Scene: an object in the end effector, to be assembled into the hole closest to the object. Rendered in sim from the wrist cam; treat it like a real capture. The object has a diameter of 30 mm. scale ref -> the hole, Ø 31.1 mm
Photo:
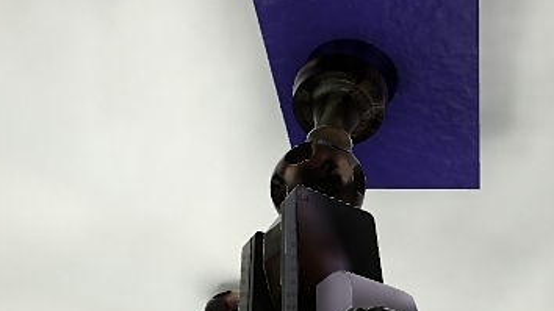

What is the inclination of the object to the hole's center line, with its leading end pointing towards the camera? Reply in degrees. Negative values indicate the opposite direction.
-4.7
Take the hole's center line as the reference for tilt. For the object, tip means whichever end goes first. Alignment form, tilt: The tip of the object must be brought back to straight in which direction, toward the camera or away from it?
The tip must be brought back 4.7° toward the camera.
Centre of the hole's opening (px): [350, 78]
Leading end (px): [341, 92]
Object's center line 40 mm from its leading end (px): [324, 175]
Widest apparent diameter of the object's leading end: 95 px
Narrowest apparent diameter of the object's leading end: 78 px
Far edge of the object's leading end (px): [333, 129]
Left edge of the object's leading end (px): [294, 82]
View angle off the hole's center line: 38.4 degrees
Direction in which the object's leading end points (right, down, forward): [0.09, -0.62, 0.78]
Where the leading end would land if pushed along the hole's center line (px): [344, 77]
